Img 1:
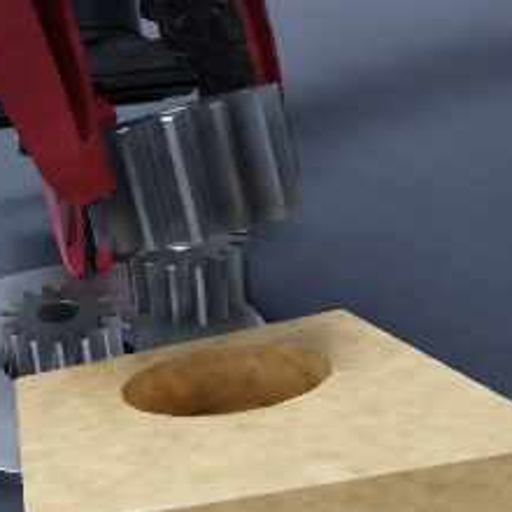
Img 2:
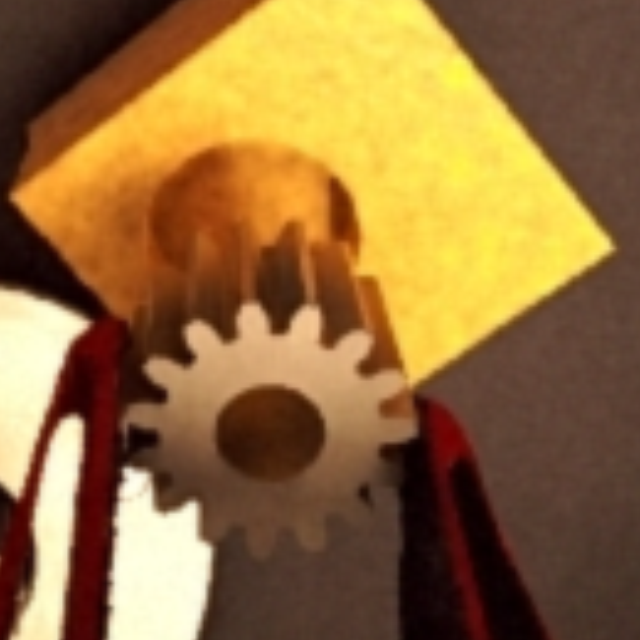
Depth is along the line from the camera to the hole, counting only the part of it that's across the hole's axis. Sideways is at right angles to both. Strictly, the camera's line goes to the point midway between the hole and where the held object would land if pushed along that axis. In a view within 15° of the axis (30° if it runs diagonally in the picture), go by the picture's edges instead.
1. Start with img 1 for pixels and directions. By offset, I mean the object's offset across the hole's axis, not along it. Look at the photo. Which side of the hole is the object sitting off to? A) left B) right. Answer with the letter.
B

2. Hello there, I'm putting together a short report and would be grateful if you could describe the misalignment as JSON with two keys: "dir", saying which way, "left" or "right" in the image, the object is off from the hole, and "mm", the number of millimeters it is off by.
{"dir": "right", "mm": 2}

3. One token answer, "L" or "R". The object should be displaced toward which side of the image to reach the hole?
L
